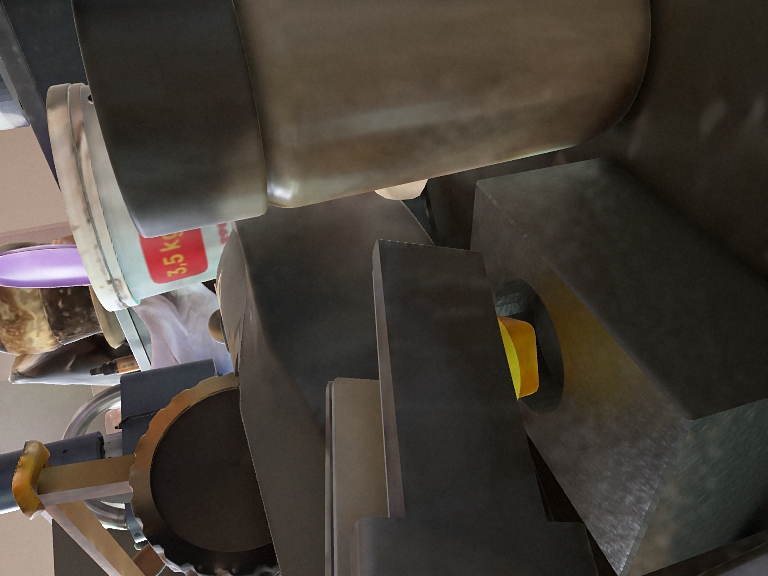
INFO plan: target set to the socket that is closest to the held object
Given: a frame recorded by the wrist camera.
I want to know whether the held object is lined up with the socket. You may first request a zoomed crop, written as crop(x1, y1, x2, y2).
crop(370, 220, 640, 490)
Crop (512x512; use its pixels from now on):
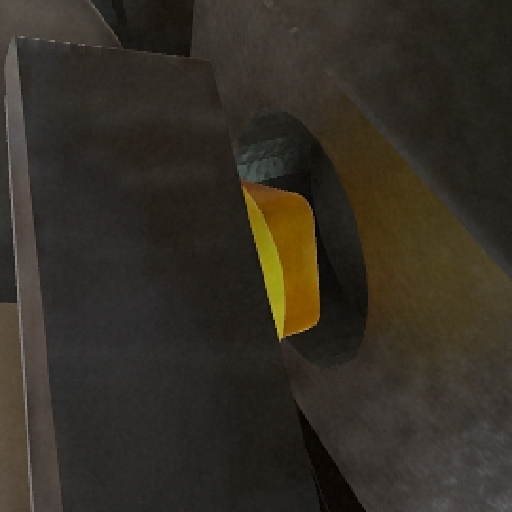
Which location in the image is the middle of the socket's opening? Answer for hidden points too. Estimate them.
(295, 238)
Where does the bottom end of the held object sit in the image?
(275, 250)
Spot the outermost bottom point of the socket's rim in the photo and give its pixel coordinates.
(332, 370)
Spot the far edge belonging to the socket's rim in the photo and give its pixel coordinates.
(245, 251)
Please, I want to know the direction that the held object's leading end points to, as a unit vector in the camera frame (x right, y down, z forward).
[0.88, -0.18, 0.43]
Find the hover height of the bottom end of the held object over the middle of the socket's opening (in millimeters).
2
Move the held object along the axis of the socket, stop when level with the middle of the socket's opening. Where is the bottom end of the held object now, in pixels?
(295, 245)
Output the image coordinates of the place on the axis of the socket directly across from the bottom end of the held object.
(274, 243)
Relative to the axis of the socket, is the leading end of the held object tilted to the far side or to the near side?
far side
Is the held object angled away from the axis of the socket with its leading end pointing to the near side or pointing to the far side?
far side
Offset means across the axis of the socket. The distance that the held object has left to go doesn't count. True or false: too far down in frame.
True
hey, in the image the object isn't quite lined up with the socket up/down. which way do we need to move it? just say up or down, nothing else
up
